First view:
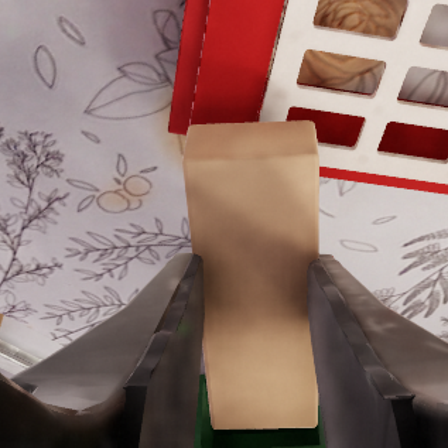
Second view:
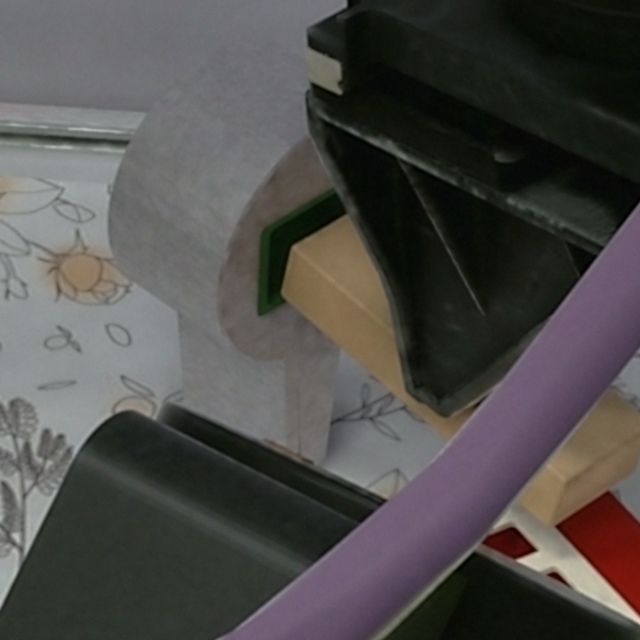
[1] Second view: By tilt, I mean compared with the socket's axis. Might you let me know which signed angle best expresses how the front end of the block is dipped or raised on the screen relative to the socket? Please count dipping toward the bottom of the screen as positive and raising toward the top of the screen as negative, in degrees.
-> -6.8°
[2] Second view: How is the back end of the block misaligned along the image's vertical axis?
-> Tilted down
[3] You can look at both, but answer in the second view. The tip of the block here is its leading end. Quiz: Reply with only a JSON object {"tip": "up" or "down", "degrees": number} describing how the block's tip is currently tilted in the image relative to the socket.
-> {"tip": "up", "degrees": 6.8}
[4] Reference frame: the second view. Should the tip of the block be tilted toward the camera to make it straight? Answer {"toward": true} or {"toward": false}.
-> {"toward": false}
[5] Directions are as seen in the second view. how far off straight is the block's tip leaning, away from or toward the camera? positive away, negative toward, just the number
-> -6.4°
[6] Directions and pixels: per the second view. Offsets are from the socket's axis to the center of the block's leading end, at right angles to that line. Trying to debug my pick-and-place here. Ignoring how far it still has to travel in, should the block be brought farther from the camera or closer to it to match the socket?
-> Farther
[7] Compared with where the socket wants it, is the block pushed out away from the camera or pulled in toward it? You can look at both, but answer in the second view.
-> Pulled in
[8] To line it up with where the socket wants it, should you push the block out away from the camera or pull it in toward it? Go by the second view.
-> Push out
